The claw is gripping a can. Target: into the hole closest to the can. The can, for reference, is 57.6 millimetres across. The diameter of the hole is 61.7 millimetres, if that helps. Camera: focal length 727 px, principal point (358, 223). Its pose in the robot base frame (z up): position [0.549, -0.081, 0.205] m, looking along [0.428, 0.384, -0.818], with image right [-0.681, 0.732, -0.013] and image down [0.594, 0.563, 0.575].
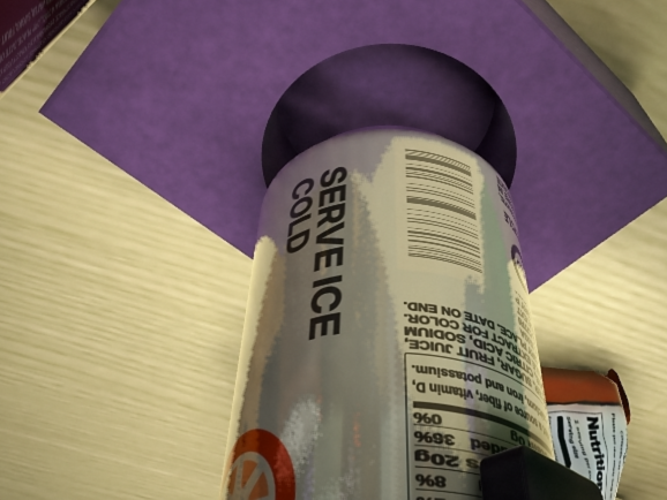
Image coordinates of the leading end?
(386, 197)

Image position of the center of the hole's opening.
(388, 165)

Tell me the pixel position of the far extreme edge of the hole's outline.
(392, 264)

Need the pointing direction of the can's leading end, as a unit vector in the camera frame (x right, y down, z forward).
[0.02, -0.76, 0.65]

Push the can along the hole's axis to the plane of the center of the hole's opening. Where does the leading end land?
(386, 178)

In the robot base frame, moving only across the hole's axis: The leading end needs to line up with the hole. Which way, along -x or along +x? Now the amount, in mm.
-x, 3.0 mm

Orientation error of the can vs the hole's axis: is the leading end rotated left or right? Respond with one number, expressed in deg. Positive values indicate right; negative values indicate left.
1

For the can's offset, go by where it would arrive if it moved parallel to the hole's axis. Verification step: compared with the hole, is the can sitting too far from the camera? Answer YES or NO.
YES

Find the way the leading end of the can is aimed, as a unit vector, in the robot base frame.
[-0.19, -0.16, -0.97]

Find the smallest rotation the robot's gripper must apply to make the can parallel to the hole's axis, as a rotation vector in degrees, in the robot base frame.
[9, -11, 0]

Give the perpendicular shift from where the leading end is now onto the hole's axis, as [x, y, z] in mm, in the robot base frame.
[-3.0, -2.1, 0.0]

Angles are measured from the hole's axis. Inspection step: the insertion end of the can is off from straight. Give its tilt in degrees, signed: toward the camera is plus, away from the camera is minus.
14°

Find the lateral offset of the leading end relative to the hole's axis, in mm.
3.7 mm

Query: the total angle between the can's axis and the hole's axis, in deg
14°
